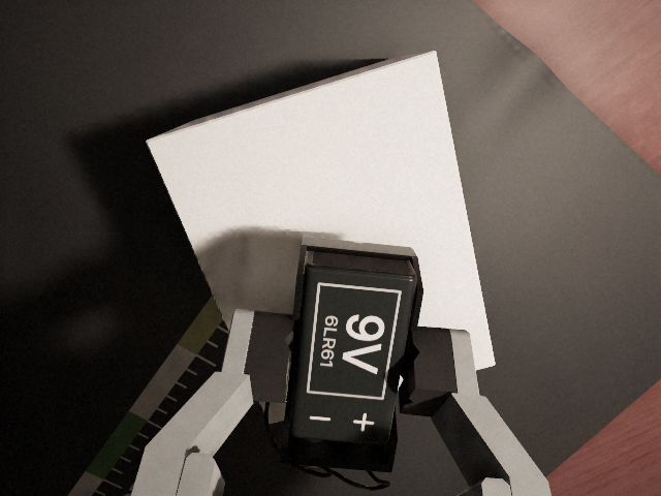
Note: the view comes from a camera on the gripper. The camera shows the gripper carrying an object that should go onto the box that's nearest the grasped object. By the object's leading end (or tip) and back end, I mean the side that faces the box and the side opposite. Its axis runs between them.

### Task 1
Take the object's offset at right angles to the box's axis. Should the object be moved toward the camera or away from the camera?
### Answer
toward the camera

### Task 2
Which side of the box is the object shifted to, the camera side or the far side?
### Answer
The far side, 11.1 mm.

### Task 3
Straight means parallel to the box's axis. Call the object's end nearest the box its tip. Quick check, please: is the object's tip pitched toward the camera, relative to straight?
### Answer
No

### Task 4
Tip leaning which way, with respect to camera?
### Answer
Away from the camera.

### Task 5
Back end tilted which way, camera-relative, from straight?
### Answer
Toward the camera.
